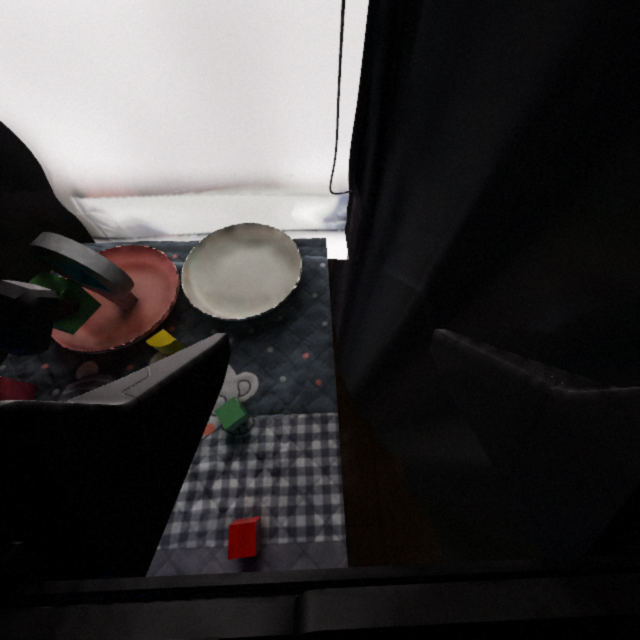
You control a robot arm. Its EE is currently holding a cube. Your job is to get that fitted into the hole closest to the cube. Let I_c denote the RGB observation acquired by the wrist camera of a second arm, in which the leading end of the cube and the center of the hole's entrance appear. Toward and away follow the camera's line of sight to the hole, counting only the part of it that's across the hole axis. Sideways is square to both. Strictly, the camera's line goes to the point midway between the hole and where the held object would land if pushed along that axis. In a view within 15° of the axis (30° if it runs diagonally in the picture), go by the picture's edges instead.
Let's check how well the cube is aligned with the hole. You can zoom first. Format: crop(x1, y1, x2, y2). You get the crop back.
crop(30, 200, 160, 330)
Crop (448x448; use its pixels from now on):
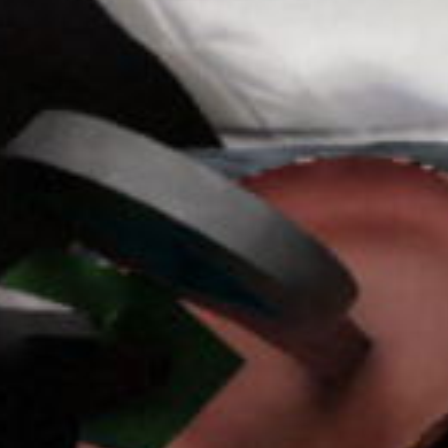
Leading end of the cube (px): (150, 305)
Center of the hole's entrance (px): (173, 262)
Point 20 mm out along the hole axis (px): (136, 304)
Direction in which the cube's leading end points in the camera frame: [0.30, -0.80, 0.52]
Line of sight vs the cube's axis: 76°
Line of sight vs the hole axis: 77°
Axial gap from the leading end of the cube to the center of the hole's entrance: 17.9 mm
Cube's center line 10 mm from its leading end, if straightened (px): (131, 327)
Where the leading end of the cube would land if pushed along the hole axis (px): (182, 268)

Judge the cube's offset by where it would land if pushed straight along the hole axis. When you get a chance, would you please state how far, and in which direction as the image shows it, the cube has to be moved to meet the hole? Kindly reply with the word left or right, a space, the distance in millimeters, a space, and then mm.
left 3.3 mm

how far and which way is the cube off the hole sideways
3.3 mm right

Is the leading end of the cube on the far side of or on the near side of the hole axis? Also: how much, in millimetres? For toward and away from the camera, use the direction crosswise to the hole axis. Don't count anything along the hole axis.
Hard to tell from this view: somewhere between 14.0 mm to the near side and 8.0 mm to the far side. I'd look again from closer, or from another side.

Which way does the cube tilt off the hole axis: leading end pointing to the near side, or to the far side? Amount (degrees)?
3° to the far side

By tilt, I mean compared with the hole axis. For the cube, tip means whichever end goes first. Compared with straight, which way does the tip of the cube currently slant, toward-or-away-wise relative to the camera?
Away from the camera

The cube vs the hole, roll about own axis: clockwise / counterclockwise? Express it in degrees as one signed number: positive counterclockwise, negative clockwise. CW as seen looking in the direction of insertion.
0

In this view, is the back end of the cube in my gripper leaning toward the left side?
Yes

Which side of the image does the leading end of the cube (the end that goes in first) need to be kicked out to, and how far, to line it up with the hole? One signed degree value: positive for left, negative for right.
5°
